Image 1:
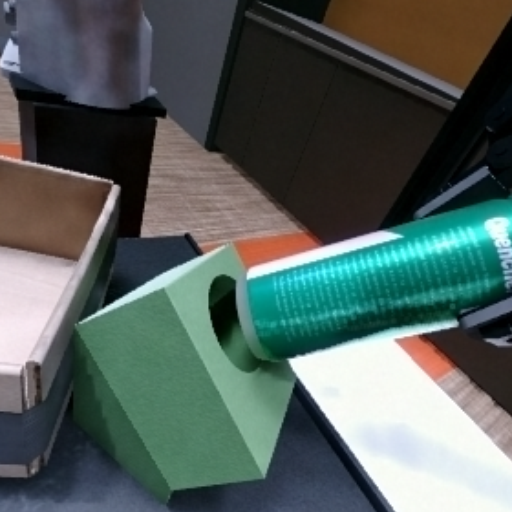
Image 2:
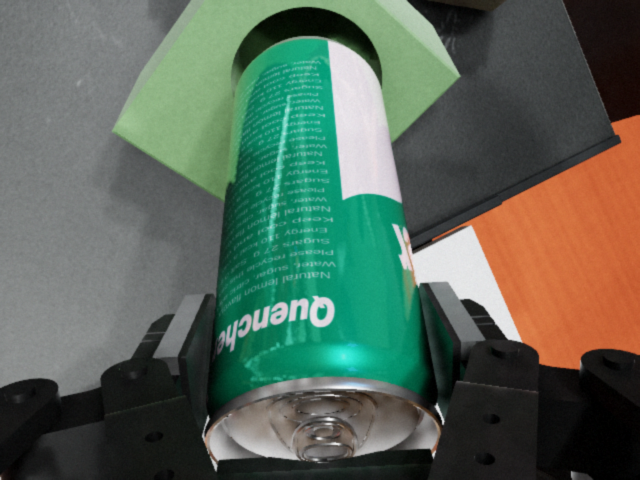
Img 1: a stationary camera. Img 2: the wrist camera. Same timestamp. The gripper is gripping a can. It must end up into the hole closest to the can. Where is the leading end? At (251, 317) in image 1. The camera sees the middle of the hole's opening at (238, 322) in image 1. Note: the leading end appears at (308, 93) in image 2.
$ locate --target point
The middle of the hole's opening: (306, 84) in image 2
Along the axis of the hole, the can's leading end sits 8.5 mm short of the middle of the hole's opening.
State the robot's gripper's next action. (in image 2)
Tilt the can's rear end 10° closer to the camera, pivoting on its leading end. Then push it straight in.

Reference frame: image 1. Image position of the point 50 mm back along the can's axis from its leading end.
(343, 294)

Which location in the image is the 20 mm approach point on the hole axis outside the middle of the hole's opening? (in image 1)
(269, 311)

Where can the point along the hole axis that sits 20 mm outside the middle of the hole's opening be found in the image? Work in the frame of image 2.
(308, 108)

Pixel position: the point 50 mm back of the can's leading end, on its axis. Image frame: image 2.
(312, 187)

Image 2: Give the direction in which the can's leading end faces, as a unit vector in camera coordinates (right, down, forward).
[-0.04, -0.74, 0.67]

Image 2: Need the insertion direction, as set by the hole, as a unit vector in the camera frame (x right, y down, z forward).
[-0.04, -0.62, 0.79]

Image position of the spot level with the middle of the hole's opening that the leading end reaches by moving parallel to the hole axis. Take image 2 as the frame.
(307, 83)

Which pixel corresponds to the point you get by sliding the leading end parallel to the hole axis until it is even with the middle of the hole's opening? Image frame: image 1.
(237, 321)

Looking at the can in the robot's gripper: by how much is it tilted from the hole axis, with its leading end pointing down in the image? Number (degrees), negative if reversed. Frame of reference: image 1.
-5

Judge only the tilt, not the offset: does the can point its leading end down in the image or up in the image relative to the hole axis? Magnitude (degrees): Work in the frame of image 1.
up, 5°
